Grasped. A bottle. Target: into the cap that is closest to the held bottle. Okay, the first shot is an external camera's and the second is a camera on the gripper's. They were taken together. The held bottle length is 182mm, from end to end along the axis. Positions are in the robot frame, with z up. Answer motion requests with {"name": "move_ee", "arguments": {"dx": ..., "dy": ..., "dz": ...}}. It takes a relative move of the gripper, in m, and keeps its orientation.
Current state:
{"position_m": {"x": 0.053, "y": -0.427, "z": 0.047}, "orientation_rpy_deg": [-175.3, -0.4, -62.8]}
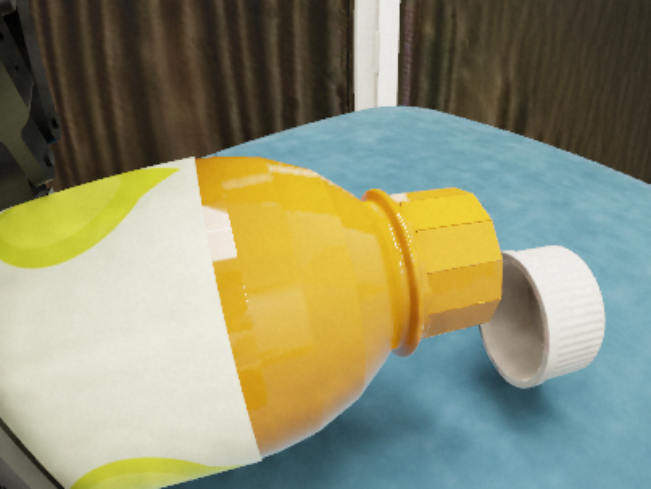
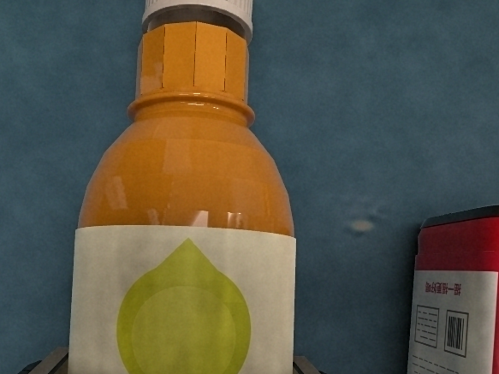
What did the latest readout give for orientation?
[-175.3, -0.4, -62.8]

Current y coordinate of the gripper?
-0.427 m
